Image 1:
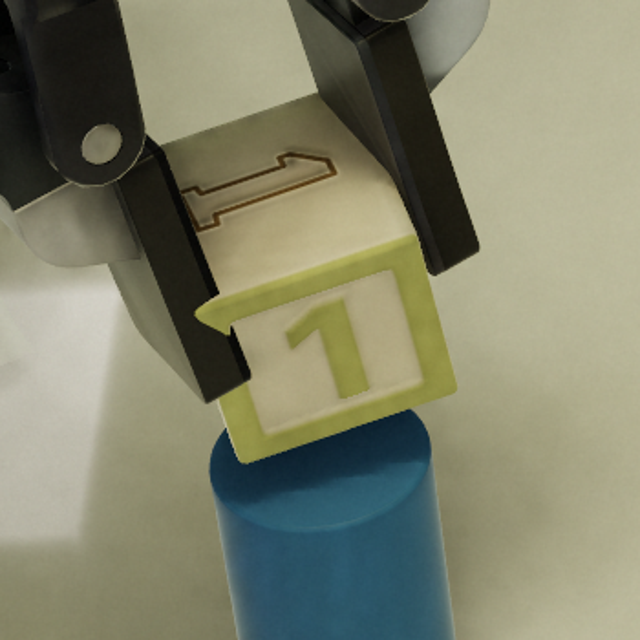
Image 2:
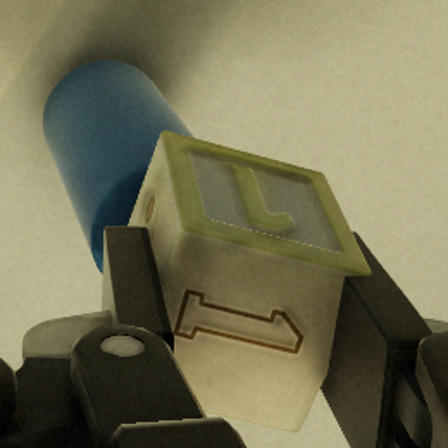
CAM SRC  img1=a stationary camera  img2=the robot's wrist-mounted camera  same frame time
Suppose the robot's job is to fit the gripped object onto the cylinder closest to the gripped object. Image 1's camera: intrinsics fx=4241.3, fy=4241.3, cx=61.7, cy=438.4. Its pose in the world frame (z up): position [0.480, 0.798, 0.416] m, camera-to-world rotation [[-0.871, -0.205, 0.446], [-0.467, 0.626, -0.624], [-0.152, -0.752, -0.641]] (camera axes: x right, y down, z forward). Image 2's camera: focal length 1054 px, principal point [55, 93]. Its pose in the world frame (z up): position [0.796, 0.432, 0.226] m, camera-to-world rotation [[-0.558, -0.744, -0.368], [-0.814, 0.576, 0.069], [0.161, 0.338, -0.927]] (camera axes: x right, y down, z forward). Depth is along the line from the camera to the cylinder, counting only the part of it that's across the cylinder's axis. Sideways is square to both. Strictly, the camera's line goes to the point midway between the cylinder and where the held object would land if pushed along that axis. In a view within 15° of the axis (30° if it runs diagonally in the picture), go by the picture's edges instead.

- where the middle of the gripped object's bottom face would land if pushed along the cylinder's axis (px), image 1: [327, 411]
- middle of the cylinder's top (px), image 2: [168, 234]

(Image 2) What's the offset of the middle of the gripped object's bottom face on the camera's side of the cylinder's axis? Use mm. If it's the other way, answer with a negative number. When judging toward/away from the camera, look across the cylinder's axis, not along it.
3.1

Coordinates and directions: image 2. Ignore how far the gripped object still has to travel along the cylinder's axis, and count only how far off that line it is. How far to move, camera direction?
3.1 mm away from the camera.
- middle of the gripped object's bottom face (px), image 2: [214, 225]

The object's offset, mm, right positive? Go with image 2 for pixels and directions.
7.7 mm

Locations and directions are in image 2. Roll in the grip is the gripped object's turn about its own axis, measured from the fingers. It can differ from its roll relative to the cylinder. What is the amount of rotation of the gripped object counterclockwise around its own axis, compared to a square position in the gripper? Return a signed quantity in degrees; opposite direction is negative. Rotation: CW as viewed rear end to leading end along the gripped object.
-14
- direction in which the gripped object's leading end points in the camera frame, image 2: [-0.02, -0.41, 0.91]
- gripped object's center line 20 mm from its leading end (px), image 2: [234, 293]
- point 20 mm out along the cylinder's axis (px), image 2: [200, 290]
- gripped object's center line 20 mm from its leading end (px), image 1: [286, 245]

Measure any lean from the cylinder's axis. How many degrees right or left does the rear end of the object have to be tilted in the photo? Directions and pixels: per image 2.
9° right.

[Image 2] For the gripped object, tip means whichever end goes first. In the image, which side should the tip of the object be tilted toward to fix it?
Left
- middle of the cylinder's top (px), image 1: [319, 453]
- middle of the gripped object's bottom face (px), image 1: [318, 351]
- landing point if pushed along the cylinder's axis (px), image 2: [197, 199]

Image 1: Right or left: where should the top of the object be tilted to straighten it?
right

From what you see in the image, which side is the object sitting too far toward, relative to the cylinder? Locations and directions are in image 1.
The right

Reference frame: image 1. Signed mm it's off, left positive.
-1.9 mm
